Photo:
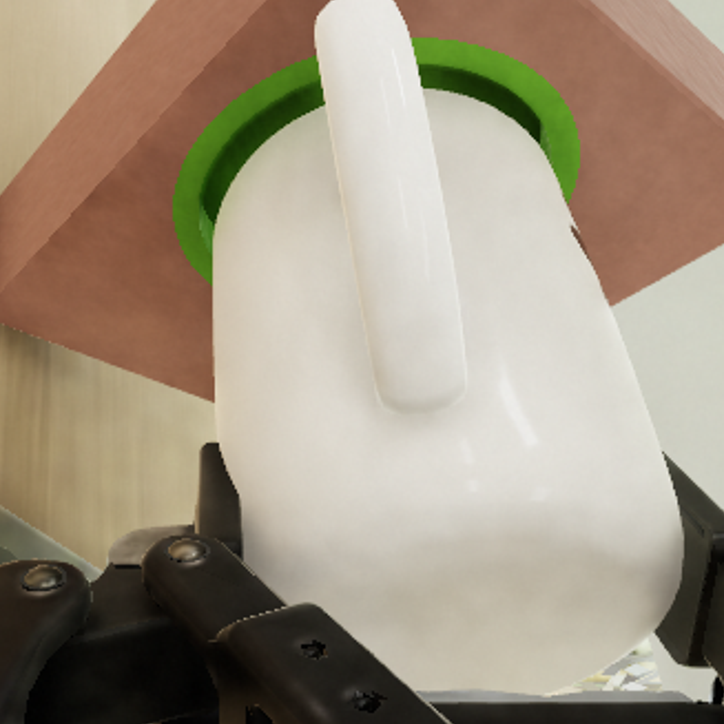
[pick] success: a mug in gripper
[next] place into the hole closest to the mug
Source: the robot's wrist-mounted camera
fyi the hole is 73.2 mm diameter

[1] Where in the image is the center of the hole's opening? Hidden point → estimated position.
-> (371,206)
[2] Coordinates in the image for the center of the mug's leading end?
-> (381,239)
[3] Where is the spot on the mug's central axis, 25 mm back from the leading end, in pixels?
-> (397,321)
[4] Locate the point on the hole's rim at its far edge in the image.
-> (388,307)
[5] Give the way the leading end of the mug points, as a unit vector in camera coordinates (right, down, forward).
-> [0.00, -0.75, 0.66]
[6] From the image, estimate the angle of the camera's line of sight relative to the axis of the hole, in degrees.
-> 48.4
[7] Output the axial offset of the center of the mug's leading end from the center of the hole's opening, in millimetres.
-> 6.7
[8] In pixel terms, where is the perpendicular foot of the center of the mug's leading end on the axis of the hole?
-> (375,230)
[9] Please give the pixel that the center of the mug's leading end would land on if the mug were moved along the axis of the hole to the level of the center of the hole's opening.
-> (377,215)
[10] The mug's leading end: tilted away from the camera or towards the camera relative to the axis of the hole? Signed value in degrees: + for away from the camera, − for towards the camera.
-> +11.0
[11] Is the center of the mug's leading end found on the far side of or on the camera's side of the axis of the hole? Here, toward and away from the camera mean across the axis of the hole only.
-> Far side
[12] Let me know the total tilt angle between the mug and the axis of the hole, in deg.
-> 11.0
